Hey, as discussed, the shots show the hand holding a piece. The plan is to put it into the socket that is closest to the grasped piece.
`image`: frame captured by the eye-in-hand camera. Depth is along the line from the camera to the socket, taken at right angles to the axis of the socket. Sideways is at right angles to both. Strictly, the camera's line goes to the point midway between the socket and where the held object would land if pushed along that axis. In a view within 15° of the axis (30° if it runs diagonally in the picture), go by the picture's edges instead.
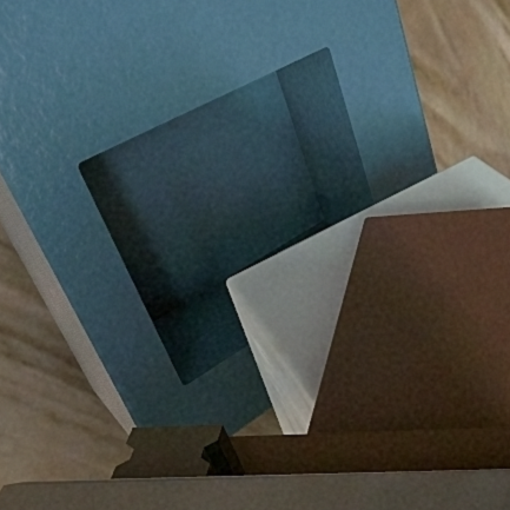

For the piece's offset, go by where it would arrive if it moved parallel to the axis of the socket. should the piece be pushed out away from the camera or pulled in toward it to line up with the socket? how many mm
pulled in toward the camera, 18.0 mm
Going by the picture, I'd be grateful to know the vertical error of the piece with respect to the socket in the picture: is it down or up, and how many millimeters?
Down, 3.8 mm
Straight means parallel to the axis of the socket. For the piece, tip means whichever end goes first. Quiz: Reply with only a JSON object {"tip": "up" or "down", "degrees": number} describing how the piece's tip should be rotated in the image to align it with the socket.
{"tip": "down", "degrees": 11}
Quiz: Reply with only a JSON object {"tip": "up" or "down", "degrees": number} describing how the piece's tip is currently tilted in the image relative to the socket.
{"tip": "up", "degrees": 11}
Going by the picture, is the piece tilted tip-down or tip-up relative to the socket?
tip-up
